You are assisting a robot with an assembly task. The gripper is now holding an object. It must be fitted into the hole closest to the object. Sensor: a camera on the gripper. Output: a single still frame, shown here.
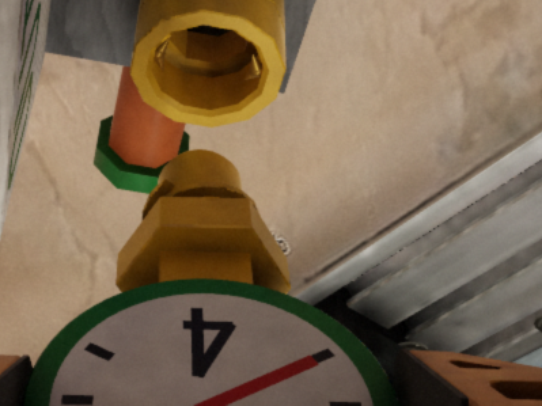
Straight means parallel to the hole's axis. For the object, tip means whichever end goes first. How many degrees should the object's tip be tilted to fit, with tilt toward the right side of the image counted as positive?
3°
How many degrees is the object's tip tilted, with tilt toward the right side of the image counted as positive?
-3°
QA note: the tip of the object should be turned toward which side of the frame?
Right
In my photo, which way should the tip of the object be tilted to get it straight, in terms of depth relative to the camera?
Toward the camera
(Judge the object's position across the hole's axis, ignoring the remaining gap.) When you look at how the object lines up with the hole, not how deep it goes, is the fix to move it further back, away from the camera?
No
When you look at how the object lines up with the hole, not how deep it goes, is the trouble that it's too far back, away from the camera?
Yes
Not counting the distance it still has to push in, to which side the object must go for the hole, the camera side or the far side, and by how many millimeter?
To the camera side, 7.4 mm.
